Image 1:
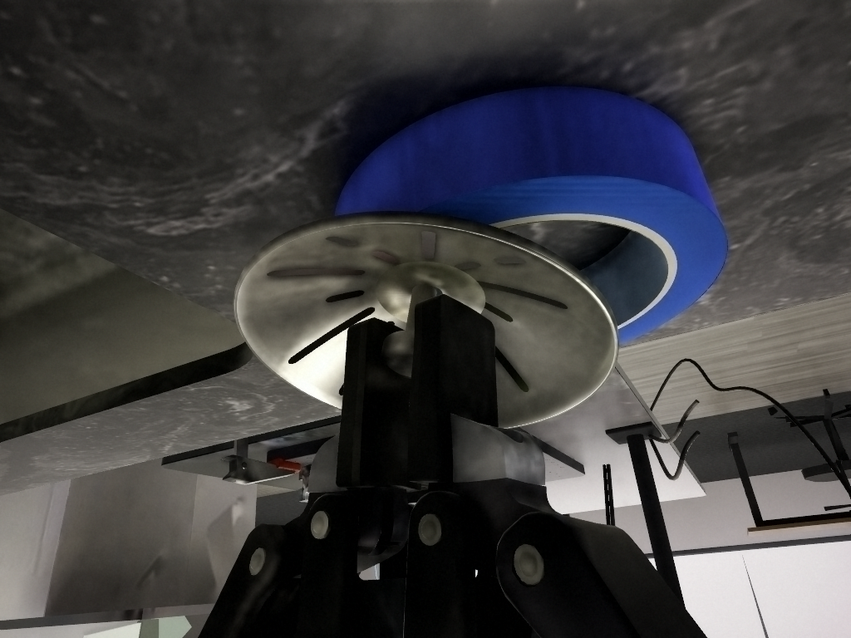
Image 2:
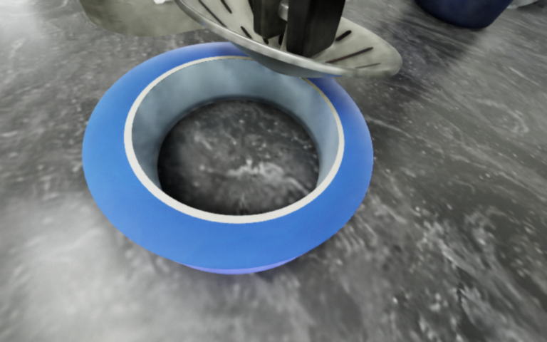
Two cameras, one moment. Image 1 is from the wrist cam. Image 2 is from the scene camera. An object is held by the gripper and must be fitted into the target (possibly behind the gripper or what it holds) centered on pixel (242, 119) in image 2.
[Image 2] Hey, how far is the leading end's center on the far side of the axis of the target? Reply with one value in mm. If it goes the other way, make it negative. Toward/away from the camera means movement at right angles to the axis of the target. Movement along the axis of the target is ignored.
+29.6
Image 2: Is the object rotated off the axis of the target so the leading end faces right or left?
left
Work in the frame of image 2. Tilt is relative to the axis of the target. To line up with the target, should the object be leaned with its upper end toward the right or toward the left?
Its upper end should be leaned toward the left.
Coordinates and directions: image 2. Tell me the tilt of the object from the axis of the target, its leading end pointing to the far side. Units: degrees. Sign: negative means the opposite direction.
-12
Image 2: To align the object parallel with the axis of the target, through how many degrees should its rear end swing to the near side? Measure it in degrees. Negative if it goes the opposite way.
+12
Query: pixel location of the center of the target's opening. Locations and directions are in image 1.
[524, 302]
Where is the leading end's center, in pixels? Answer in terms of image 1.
[431, 291]
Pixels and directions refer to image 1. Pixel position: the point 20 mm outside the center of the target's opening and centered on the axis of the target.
[535, 368]
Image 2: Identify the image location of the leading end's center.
[283, 65]
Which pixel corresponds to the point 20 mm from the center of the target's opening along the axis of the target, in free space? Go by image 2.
[243, 72]
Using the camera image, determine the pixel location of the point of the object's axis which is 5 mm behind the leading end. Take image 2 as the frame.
[286, 53]
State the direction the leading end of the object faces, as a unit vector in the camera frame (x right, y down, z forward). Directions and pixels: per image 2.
[-0.24, 0.66, 0.72]
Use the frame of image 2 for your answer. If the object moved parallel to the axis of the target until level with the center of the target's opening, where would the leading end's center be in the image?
[281, 76]
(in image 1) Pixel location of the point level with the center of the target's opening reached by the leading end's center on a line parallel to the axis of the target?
[429, 273]
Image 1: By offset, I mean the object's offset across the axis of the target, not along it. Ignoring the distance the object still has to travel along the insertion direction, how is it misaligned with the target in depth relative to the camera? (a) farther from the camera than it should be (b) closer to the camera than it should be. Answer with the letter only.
b
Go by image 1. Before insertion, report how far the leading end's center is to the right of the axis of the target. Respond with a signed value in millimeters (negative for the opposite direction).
-23.7
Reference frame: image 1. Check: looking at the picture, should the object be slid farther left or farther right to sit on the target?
Farther right
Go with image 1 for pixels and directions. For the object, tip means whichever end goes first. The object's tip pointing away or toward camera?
away
